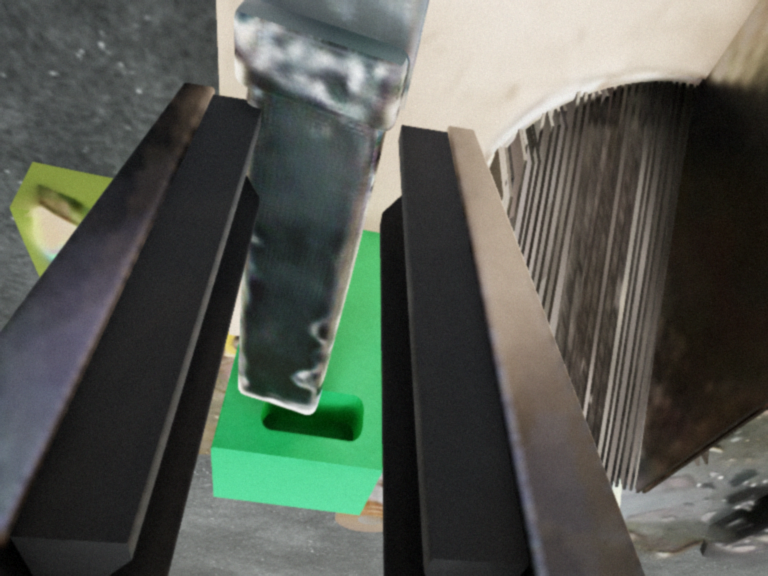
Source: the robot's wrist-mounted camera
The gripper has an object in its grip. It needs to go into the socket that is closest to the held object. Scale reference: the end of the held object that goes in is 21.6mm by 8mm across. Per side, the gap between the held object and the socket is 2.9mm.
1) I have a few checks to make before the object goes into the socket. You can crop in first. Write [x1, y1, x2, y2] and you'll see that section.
[130, 160, 470, 500]
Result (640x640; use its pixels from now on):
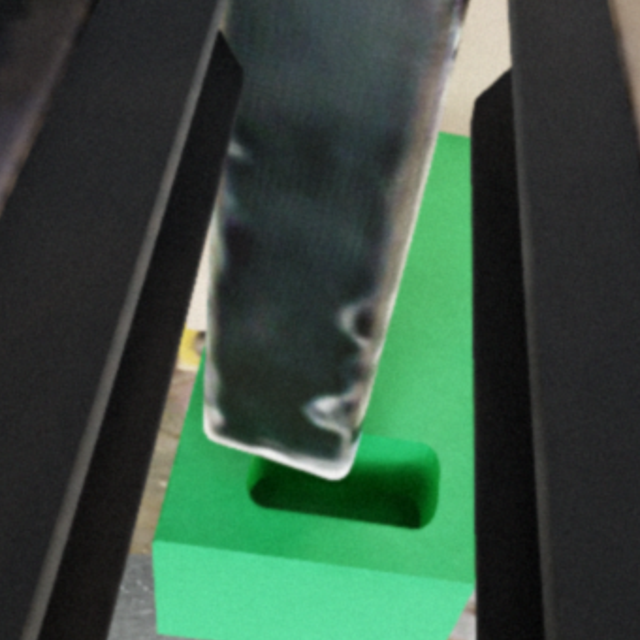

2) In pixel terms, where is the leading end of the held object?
(281, 443)

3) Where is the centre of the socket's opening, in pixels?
(345, 474)

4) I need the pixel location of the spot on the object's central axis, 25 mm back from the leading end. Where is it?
(294, 344)

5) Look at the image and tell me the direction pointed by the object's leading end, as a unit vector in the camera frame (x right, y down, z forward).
[-0.20, 0.64, 0.75]

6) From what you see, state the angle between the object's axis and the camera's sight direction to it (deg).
29

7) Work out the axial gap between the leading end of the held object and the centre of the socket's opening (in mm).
2.4

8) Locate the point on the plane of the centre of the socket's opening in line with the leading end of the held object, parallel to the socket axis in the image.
(279, 451)

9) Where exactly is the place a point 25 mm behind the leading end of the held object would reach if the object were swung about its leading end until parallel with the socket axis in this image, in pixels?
(294, 347)

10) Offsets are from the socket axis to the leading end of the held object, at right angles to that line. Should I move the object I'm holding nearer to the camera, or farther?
I should move it nearer.

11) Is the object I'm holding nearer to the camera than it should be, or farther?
It's farther than it should be.

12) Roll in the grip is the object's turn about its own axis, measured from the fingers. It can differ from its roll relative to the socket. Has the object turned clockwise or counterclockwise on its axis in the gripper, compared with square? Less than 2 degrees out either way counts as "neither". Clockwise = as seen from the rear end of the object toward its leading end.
Clockwise

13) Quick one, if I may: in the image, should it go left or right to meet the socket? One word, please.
right

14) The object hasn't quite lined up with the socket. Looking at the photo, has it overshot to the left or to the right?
It has overshot to the left.

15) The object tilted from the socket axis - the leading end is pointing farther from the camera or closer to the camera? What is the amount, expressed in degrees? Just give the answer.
1 degree closer

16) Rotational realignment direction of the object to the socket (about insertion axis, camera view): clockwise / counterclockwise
counterclockwise

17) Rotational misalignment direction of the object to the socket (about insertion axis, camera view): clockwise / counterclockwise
clockwise

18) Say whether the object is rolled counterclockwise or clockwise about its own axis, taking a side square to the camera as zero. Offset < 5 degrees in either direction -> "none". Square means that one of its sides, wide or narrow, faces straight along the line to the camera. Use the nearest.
Clockwise
